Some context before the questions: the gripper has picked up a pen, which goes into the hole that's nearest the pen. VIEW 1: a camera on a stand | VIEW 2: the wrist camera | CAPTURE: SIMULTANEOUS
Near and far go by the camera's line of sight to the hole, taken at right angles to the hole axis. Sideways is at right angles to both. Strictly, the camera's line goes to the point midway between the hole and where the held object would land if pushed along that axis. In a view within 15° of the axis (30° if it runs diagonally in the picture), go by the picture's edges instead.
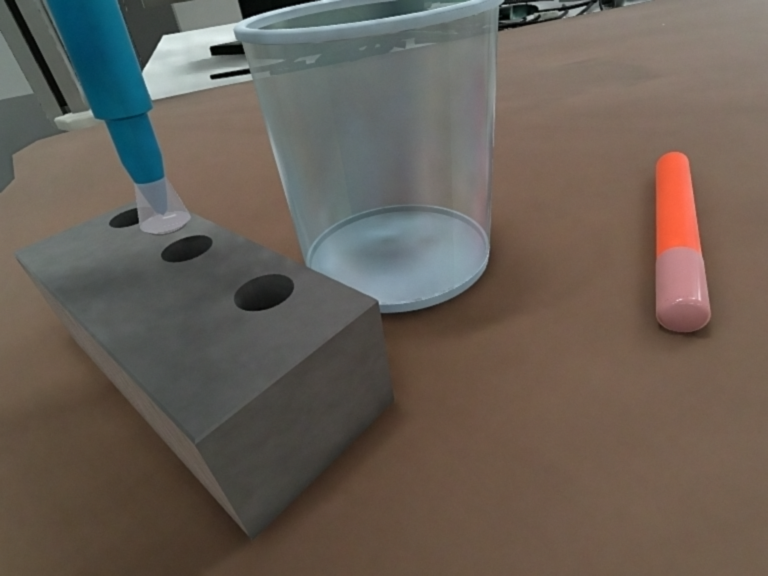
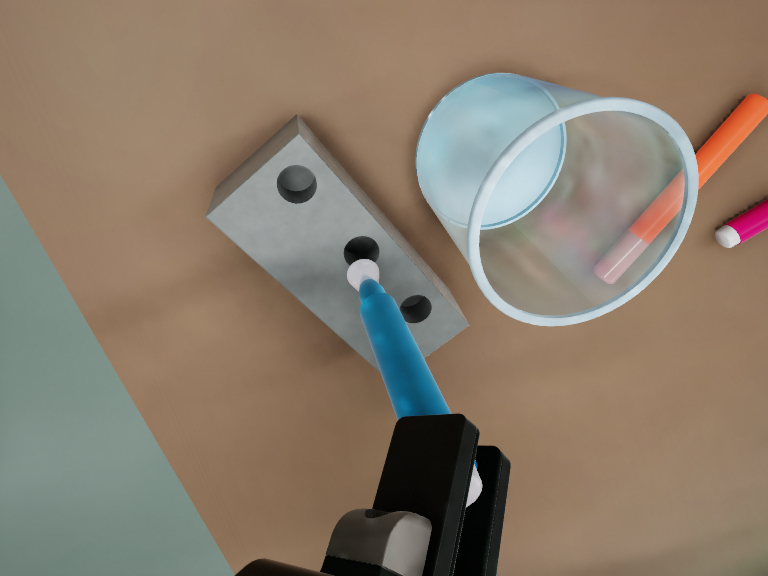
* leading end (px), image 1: (168, 227)
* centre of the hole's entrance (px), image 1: (187, 248)
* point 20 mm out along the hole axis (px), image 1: (163, 193)
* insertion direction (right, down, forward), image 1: [0.12, 0.80, 0.59]
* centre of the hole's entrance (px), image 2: (361, 252)
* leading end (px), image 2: (362, 272)
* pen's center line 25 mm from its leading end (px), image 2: (373, 297)
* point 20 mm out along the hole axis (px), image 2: (367, 272)
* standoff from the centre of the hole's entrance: 11 mm
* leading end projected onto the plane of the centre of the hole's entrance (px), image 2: (359, 261)
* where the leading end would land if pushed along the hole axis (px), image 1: (181, 256)
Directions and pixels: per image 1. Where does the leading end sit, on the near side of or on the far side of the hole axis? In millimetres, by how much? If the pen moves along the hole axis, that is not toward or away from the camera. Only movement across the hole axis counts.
near side, 4 mm
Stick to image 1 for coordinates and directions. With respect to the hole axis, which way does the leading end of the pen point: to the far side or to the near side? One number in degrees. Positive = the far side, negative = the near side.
-1
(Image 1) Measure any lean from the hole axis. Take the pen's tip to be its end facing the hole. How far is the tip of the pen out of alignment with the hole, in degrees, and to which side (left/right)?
3 degrees, left
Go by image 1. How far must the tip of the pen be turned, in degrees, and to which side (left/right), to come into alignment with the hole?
3 degrees, right
